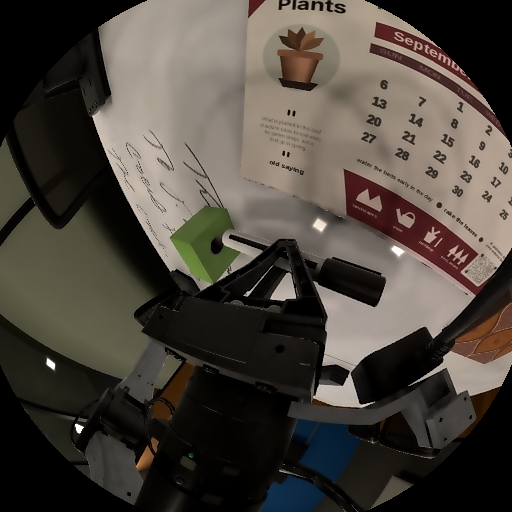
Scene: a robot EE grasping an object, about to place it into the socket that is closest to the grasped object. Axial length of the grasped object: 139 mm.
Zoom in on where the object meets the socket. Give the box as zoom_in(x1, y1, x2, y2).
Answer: zoom_in(190, 190, 290, 290)
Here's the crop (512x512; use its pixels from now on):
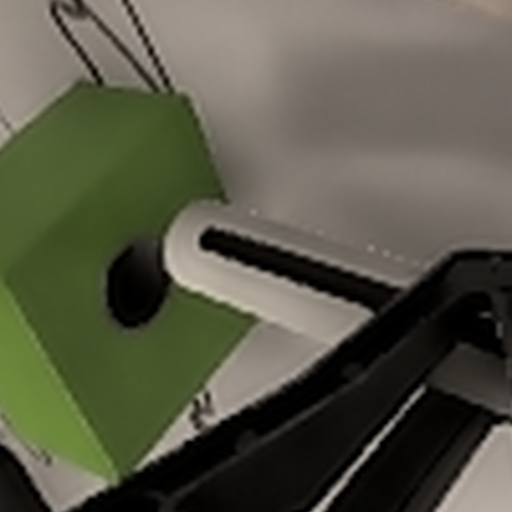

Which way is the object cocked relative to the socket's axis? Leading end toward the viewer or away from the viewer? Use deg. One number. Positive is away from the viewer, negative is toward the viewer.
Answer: 7

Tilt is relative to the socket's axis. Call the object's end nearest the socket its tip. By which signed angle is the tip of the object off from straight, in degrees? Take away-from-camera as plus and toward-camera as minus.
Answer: +7°

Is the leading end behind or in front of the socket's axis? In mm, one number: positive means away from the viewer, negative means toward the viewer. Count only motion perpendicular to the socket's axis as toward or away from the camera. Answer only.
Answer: 0

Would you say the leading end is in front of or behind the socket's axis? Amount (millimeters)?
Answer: 0 mm

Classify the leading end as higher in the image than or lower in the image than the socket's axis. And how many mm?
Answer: Higher, 10 mm

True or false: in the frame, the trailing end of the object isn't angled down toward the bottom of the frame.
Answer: False
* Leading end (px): [195, 242]
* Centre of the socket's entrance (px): [137, 283]
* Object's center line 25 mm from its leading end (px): [290, 275]
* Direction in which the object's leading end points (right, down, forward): [-0.74, -0.29, 0.60]
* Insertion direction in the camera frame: [-0.83, -0.23, 0.50]
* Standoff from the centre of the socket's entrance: 12 mm
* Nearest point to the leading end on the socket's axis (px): [181, 296]
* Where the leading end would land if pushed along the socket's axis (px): [151, 232]
